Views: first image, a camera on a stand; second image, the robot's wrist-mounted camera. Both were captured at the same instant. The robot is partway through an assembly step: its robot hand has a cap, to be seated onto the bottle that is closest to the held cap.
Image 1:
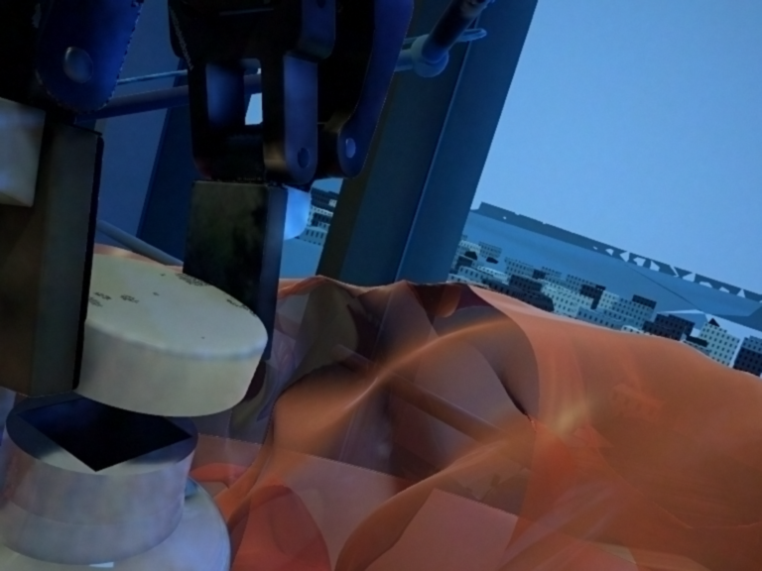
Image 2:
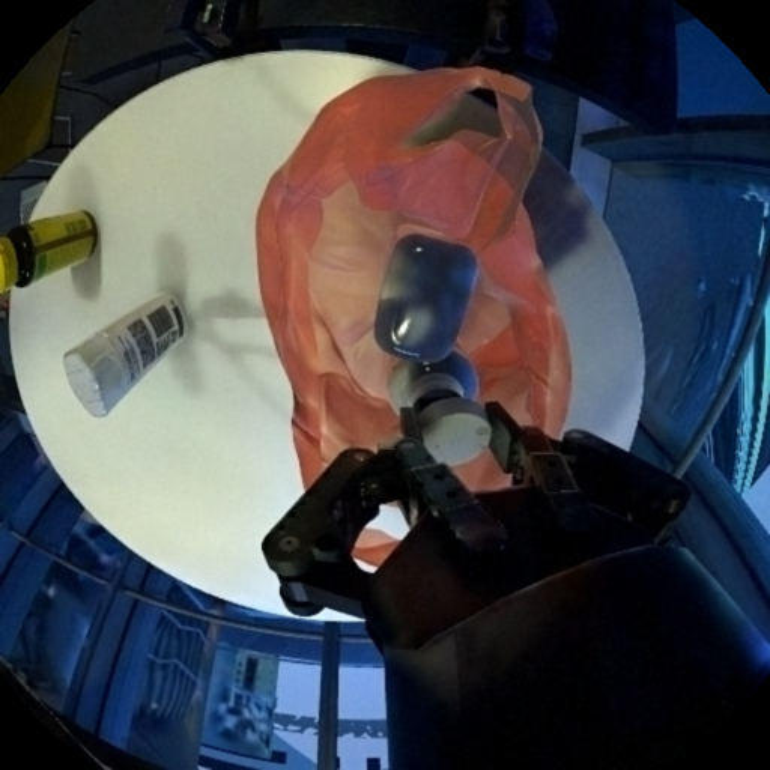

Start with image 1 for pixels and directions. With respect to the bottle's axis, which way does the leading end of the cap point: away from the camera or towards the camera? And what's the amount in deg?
Away, 3°
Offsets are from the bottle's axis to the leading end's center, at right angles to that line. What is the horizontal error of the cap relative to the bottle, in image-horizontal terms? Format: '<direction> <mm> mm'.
right 2.5 mm
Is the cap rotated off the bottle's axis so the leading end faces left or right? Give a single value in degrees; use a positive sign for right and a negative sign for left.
-5
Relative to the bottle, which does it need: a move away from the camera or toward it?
toward
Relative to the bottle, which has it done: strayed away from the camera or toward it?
away
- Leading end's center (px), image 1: (142, 354)
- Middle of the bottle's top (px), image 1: (109, 425)
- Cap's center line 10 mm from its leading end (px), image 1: (161, 305)
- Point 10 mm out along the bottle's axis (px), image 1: (122, 373)
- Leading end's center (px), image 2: (450, 426)
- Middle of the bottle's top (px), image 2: (439, 412)
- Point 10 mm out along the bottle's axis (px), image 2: (441, 424)
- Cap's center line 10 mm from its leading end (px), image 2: (453, 440)
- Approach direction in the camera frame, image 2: [-0.01, -0.53, 0.85]
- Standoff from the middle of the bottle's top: 12.9 mm
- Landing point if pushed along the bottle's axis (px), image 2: (446, 411)
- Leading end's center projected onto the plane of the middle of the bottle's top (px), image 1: (126, 418)
